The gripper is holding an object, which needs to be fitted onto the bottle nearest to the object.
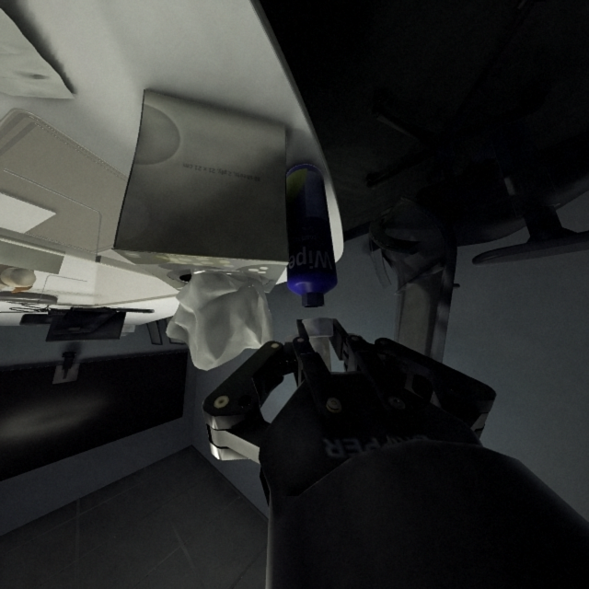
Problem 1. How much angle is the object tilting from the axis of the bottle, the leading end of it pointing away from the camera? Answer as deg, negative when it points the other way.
+5
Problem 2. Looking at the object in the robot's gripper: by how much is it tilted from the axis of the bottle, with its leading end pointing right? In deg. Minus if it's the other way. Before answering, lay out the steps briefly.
Leading end at (317, 320)
20 mm back along its center line: (318, 342)
If it were straight, that would be at (318, 342)
The difference has a component of 0.2 px right
At about 1.1 px/mm, that's 0.2 / 1.1 = 0.2 mm
Its tail end leans asin(0.2 / 20) = 1° that way, so its leading end points left
Answer: -1
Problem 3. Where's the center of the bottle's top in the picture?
(313, 306)
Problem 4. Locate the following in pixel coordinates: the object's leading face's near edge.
(317, 317)
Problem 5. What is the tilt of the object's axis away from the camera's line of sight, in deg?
82°
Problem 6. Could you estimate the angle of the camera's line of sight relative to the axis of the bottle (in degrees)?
82°
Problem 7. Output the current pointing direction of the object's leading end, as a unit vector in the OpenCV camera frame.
[-0.04, -0.96, 0.29]
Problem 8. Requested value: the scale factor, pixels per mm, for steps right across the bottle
1.0
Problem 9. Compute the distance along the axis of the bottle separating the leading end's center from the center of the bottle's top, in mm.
14.1 mm
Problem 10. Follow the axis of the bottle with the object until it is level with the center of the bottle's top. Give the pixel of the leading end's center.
(316, 305)
